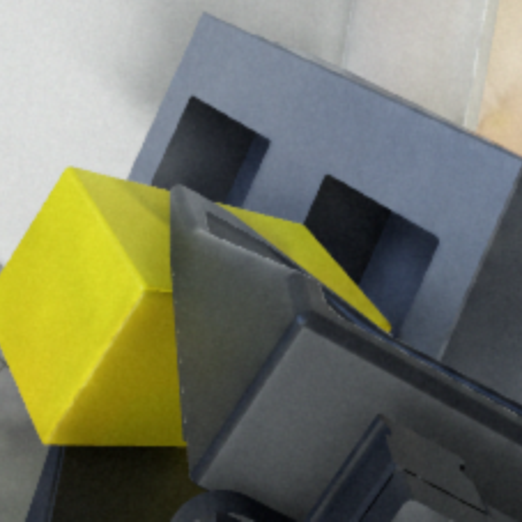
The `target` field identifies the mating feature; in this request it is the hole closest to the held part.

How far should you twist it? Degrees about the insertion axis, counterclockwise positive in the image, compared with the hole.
+13
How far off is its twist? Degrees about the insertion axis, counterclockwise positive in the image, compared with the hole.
-13
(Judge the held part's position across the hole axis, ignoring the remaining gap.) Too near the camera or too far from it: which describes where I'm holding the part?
Too far from it.
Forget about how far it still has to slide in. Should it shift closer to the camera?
Yes
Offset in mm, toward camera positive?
-5 mm
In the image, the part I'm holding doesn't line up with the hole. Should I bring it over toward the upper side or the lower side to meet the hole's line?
upper
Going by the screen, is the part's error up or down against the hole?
The error is down on the screen.
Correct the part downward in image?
No
